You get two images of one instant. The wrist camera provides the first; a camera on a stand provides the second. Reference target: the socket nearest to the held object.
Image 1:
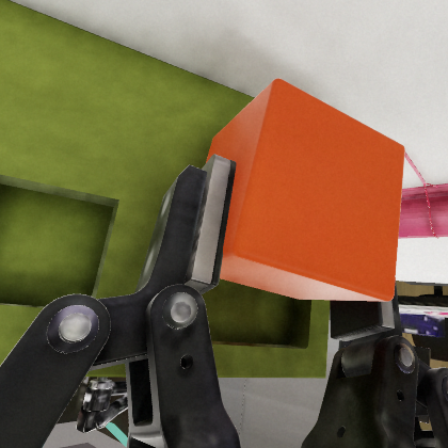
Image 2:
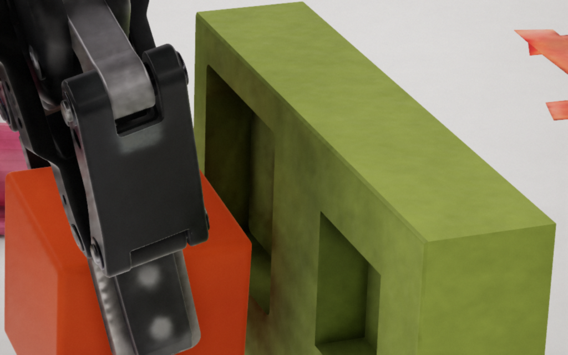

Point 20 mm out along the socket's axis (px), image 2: (164,197)
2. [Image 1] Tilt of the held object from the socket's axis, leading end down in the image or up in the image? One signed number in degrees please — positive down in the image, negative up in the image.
1
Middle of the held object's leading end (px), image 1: (256,218)
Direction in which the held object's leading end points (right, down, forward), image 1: [-0.52, 0.24, 0.82]
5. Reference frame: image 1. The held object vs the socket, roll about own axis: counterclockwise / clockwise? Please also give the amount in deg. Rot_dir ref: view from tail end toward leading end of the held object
Clockwise, 6°
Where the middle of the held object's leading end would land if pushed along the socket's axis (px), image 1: (246,222)
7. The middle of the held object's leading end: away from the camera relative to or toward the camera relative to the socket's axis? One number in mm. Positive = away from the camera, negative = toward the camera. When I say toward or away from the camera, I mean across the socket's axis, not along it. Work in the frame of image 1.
-2
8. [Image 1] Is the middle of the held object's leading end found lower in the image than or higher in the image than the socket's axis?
Higher
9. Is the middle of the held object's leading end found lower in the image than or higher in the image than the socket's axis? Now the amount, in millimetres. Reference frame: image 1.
Higher, 22 mm
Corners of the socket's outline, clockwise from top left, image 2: (206,62), (275,133), (269,317), (203,236)
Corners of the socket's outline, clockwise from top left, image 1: (208,199), (317,225), (308,349), (184,343)
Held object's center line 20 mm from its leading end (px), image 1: (282,208)
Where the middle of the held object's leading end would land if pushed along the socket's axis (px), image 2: (247,270)
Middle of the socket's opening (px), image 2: (237,187)
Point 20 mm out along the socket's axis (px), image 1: (286,274)
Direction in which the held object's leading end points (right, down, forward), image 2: [0.93, -0.13, 0.35]
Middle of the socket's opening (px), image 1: (259,276)
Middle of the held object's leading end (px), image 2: (214,274)
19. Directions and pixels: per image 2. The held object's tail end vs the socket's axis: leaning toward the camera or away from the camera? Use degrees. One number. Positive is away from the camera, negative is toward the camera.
0
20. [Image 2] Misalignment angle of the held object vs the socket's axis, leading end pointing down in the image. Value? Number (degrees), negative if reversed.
-1
